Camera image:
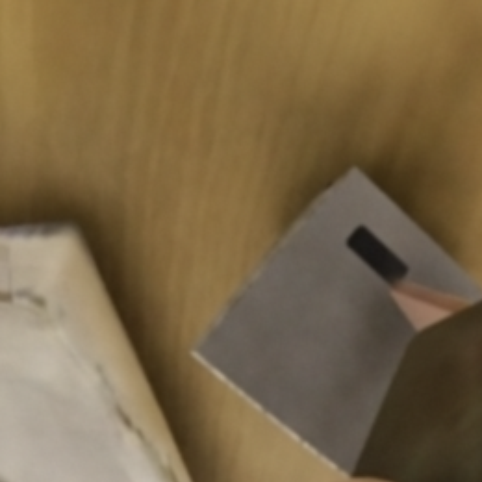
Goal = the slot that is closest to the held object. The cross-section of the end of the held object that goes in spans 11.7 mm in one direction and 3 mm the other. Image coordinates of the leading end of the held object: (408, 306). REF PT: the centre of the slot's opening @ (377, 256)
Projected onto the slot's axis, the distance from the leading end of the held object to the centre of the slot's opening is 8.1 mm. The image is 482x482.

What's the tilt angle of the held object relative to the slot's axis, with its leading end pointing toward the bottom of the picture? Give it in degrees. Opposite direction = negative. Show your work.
Leading end at (408, 306)
10 mm back along its center line: (422, 311)
If it were straight, that would be at (426, 303)
The difference has a component of 6.1 px toward the bottom of the picture
At about 5.45 px/mm, that's 6.1 / 5.45 = 1.1 mm
Its rear end leans asin(1.1 / 10) = 6° that way, so its leading end points toward the top of the picture
Answer: -6
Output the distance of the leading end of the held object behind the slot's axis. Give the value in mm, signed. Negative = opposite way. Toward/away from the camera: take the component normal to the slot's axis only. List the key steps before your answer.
Leading end at (408, 306), slot at (377, 256)
Gap along the axis ≈ 8.1 mm
Pushed straight in, it lands at (395, 308)
Its miss has a component of 4.4 px away from the viewer
Scale that way ≈ 4.62 px/mm
Offset = 4.4 / 4.62 = 1.0 mm
Answer: 1.0
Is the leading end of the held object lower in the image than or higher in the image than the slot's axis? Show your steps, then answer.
Leading end at (408, 306), slot at (377, 256)
Gap along the axis ≈ 8.1 mm
Pushed straight in, it lands at (395, 308)
Its miss has a component of 55.0 px toward the bottom of the picture
Scale that way ≈ 4.86 px/mm
Offset = 55.0 / 4.86 = 11.3 mm
Answer: lower
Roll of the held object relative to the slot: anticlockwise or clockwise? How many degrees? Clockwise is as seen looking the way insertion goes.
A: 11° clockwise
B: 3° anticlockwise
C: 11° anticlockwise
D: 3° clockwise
A
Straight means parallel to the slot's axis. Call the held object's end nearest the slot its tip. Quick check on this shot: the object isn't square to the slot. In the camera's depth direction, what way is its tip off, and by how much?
Away from the camera, 6°
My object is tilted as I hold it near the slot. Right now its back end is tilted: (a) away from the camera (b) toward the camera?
b
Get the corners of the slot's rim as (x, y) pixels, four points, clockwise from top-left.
(361, 222), (411, 269), (394, 289), (343, 242)
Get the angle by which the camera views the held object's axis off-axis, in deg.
16
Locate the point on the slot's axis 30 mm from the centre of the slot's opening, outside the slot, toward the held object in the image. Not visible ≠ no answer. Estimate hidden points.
(430, 236)
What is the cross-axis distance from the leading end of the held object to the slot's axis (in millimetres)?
11.4
